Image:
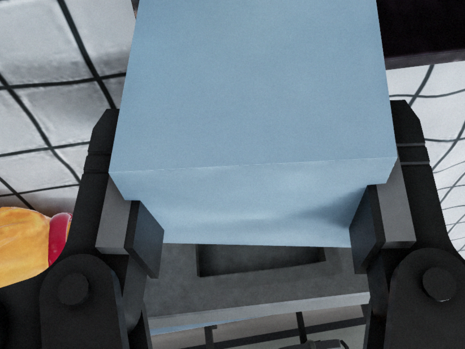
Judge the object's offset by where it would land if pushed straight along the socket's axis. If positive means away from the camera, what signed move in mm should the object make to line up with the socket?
+14.5 mm
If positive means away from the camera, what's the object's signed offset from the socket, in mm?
-14.5 mm
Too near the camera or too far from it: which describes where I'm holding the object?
Too near the camera.
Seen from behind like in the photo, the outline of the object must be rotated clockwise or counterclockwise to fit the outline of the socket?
counterclockwise
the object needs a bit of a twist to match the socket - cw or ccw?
ccw
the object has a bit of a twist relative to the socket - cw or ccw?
cw
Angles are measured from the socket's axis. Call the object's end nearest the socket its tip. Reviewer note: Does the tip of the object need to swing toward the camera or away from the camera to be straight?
The tip needs to swing 4° toward the camera.
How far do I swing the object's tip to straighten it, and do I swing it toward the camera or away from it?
4°, toward the camera
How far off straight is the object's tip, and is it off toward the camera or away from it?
4°, away from the camera
